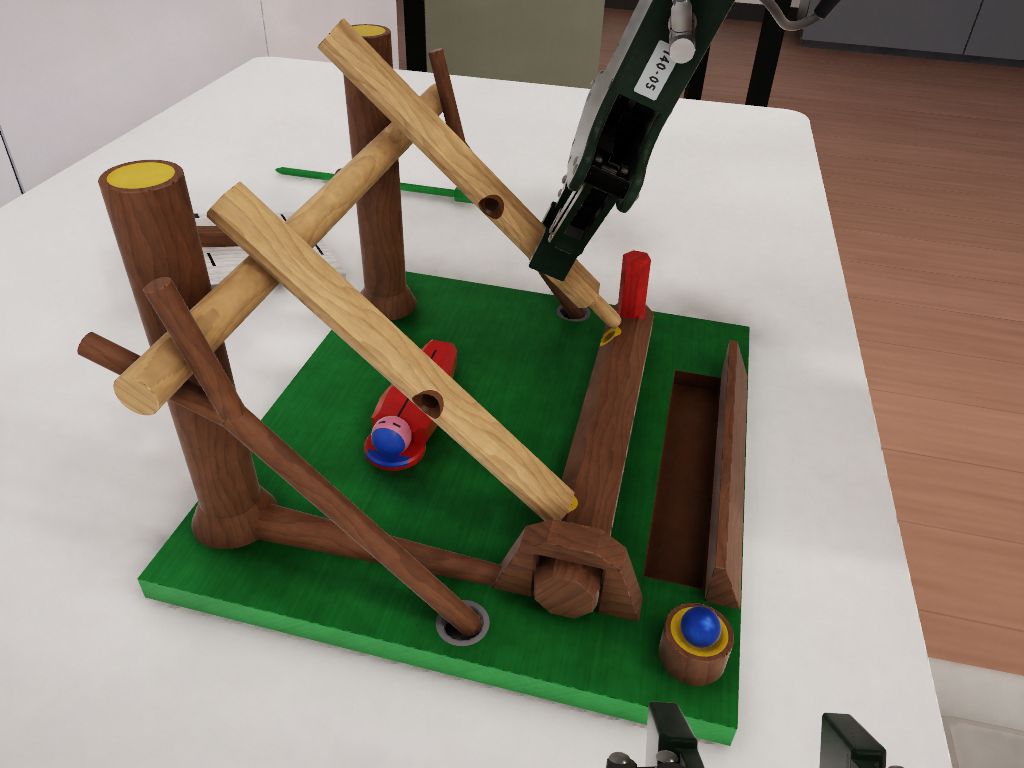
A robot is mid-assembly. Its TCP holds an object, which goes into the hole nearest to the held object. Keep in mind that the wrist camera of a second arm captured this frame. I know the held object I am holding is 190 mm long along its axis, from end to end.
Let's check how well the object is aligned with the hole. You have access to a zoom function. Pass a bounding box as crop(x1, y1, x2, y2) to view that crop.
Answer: crop(560, 270, 660, 370)
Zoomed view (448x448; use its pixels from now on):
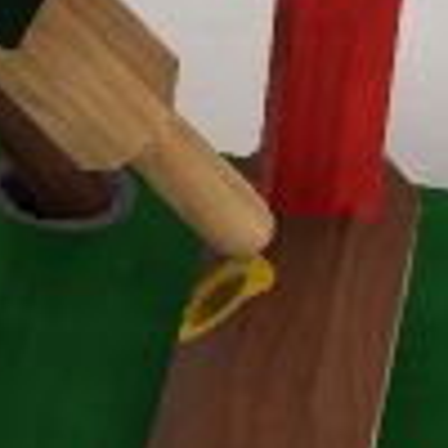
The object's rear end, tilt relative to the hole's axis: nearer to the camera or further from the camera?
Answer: Nearer
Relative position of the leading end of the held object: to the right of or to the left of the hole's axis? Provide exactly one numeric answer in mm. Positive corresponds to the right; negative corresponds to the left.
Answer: 7.5
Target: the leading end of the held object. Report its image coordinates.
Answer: (255, 240)
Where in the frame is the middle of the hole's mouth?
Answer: (217, 296)
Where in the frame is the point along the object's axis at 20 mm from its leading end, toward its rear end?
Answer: (144, 128)
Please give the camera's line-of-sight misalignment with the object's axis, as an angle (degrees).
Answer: 62
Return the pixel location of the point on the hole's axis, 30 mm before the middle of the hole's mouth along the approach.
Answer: (44, 115)
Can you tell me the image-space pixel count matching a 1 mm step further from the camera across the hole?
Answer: 2.9
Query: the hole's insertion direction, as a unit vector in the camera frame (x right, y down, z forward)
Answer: [0.69, 0.66, 0.29]
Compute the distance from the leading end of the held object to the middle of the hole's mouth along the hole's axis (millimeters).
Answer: 2.0
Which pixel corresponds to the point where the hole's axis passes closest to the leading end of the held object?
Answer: (205, 284)
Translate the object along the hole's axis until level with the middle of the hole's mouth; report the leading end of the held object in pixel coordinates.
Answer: (266, 252)
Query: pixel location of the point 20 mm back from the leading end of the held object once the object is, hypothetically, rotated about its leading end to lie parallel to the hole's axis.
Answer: (140, 119)
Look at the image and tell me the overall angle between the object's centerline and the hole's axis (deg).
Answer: 8
